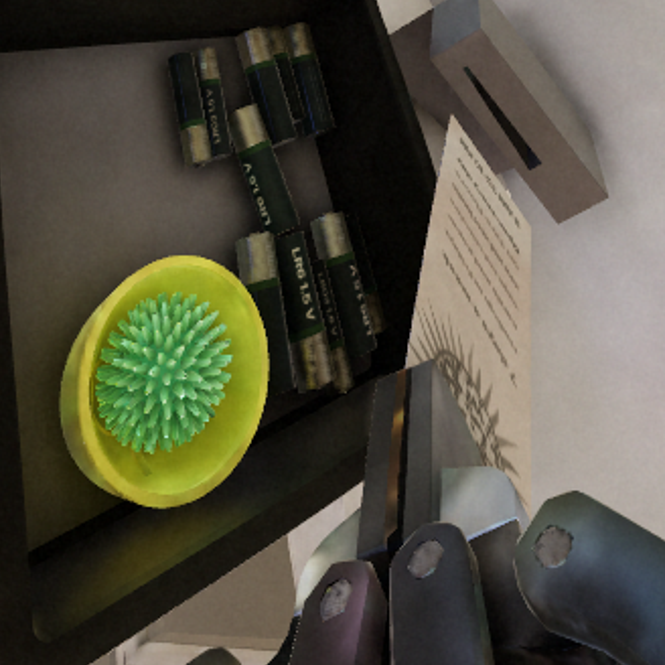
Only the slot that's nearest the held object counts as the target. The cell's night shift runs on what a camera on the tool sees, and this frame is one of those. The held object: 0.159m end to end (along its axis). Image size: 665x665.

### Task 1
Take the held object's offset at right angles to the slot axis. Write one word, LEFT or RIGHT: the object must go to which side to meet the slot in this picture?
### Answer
RIGHT

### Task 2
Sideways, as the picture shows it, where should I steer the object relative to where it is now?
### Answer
Further right

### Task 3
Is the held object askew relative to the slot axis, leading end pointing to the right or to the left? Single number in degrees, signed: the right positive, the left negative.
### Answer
3.0

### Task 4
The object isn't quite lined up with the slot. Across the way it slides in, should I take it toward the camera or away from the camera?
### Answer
toward

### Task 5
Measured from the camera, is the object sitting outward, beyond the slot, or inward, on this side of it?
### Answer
Outward

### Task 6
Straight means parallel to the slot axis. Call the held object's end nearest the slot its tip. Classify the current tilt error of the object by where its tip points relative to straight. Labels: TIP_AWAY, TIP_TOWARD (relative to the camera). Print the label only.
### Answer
TIP_AWAY
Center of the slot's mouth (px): [502, 116]
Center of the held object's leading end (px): [490, 170]
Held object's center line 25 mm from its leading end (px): [488, 200]
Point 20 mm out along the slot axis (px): [505, 146]
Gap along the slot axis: 32.0 mm
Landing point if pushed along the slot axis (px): [487, 120]
